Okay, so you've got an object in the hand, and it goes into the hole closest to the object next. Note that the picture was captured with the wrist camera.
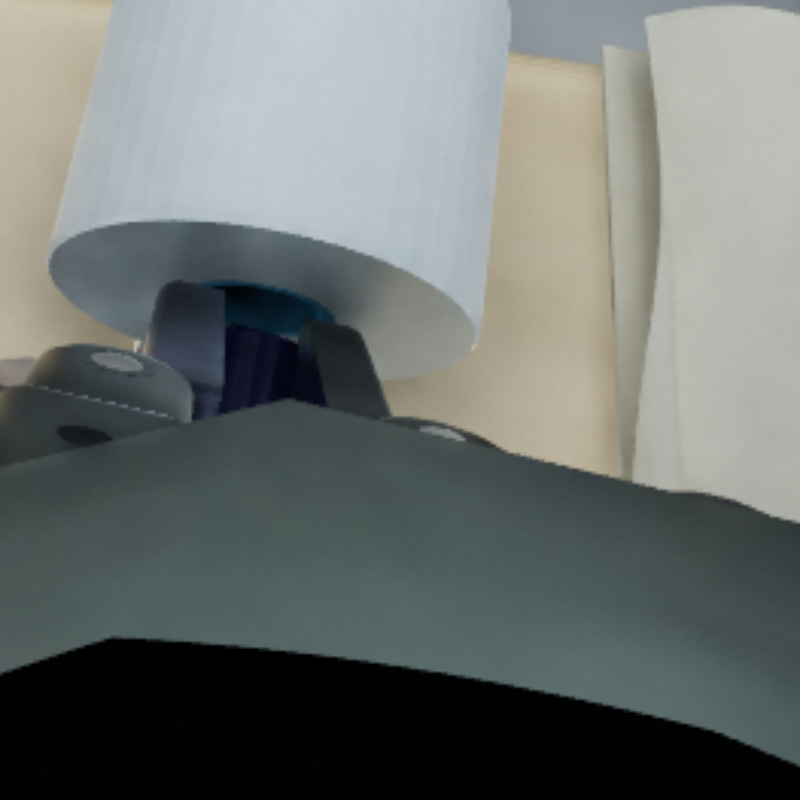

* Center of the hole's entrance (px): x=260, y=309
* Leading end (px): x=253, y=345
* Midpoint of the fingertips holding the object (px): x=238, y=411
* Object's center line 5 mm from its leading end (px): x=244, y=393
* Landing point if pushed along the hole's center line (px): x=258, y=318
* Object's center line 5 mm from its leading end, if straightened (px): x=245, y=393

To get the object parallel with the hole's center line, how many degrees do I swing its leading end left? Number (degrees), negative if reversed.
0

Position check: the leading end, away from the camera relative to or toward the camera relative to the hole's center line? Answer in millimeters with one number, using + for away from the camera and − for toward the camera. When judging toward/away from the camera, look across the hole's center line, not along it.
2.9
